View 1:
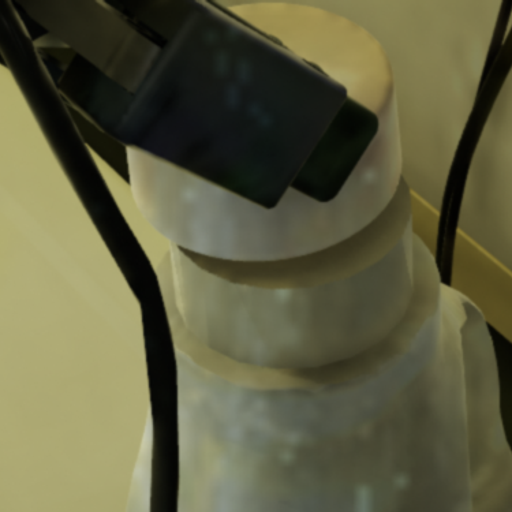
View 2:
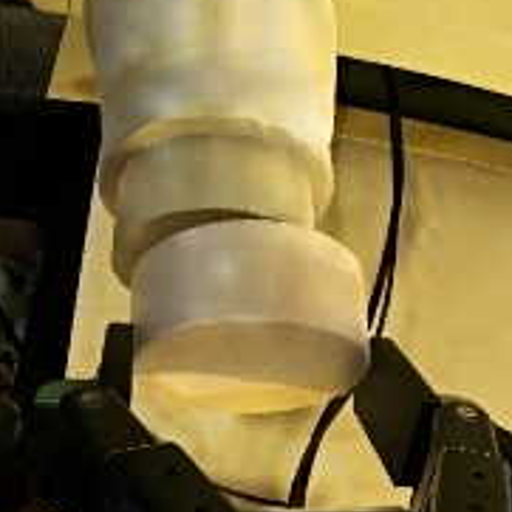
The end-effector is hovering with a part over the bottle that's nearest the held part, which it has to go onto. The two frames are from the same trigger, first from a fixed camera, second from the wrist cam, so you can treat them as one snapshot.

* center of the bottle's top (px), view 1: (288,206)
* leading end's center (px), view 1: (266,174)
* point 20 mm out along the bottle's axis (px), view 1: (283,137)
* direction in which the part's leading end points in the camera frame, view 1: [0.11, 0.72, 0.68]
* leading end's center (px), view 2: (247,283)
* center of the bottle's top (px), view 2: (214,268)
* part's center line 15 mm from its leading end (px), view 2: (248,334)
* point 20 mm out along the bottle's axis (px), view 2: (212,336)
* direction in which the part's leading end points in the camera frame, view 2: [0.03, -0.87, 0.49]
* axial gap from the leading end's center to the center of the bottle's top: 3 mm
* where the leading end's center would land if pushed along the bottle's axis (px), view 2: (247,273)
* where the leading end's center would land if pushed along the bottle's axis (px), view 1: (266,185)

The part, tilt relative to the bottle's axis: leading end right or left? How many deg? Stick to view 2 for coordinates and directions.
1° left

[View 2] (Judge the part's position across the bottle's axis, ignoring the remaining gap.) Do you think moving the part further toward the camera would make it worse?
No

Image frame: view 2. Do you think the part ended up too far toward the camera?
No
